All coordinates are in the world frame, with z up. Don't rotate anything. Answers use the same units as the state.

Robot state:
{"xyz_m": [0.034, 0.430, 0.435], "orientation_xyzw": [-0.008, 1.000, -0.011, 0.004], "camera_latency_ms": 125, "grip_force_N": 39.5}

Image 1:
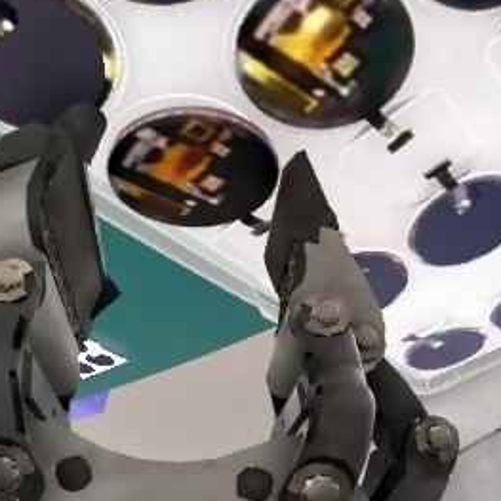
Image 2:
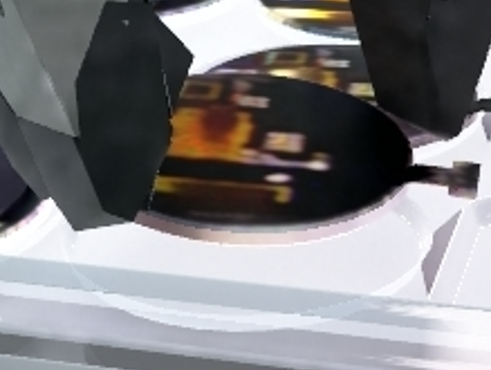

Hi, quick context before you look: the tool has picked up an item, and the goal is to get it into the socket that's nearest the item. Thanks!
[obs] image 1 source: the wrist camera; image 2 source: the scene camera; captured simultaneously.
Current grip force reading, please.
39.5 N

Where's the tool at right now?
[0.034, 0.430, 0.435]

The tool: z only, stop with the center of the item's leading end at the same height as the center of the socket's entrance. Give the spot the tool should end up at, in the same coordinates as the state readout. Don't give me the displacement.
[0.034, 0.430, 0.428]
